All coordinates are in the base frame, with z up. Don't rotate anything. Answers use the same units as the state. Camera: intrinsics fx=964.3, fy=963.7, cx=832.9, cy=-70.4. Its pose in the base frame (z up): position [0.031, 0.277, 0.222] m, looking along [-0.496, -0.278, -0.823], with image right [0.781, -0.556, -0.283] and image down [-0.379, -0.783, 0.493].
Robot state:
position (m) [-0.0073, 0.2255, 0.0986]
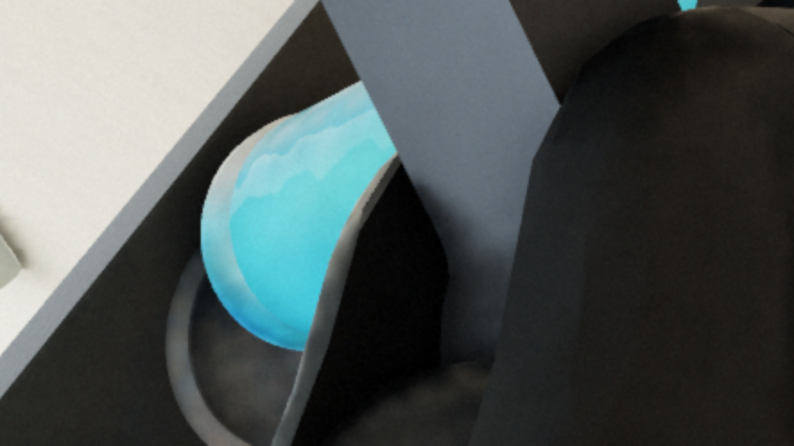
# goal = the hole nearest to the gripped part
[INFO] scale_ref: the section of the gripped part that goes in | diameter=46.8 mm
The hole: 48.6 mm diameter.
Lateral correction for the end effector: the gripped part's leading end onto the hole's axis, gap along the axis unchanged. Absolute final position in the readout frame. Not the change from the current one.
[-0.0073, 0.2113, 0.1073]
